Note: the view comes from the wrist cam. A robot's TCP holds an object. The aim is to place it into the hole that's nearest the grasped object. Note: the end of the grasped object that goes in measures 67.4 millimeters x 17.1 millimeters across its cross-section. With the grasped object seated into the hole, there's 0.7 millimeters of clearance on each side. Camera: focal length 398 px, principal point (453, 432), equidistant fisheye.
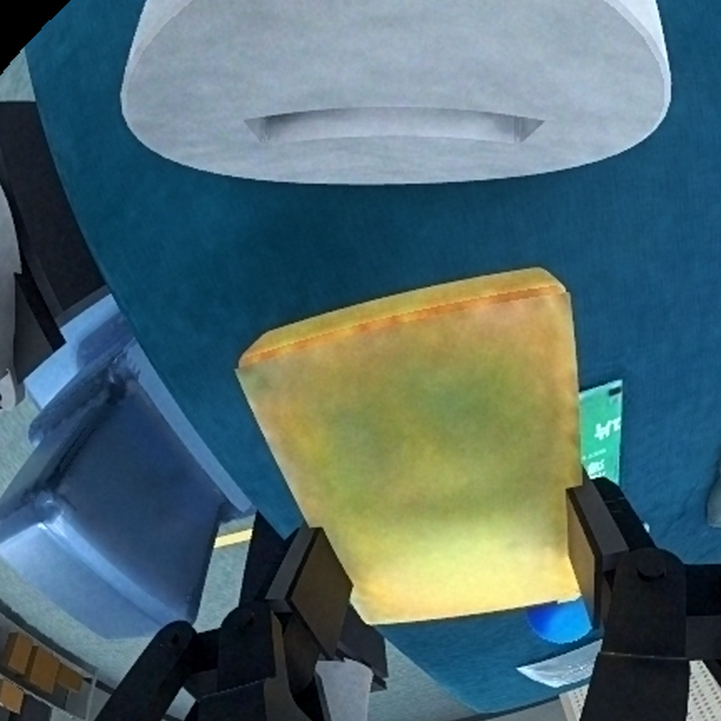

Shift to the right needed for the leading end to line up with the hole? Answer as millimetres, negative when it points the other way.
1
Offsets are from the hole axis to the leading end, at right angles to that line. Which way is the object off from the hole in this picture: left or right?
left
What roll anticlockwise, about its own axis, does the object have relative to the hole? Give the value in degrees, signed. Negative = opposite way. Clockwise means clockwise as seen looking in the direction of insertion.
11
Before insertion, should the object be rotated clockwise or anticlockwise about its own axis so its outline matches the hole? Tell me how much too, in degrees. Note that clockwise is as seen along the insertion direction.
11° clockwise
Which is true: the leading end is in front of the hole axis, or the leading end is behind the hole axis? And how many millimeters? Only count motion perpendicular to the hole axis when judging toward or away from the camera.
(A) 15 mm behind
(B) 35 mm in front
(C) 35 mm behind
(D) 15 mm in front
D
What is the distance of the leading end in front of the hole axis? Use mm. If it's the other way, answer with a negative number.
15
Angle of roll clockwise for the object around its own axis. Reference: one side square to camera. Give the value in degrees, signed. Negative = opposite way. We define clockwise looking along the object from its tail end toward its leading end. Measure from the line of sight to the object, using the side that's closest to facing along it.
-11
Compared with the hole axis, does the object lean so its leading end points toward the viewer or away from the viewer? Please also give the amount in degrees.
10° toward
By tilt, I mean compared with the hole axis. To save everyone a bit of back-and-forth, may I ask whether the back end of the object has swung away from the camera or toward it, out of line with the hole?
Away
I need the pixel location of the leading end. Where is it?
(388, 301)
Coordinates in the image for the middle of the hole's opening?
(394, 122)
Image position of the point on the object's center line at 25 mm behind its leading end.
(418, 409)
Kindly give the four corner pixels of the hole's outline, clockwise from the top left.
(242, 120), (545, 120), (520, 144), (263, 145)
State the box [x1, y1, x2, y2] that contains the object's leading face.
[233, 264, 563, 353]
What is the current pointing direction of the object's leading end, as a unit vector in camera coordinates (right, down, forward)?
[-0.20, -0.83, -0.52]
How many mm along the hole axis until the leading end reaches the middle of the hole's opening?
45 mm
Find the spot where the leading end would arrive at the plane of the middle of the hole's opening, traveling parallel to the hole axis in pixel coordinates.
(391, 94)
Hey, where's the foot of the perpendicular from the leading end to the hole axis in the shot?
(393, 299)
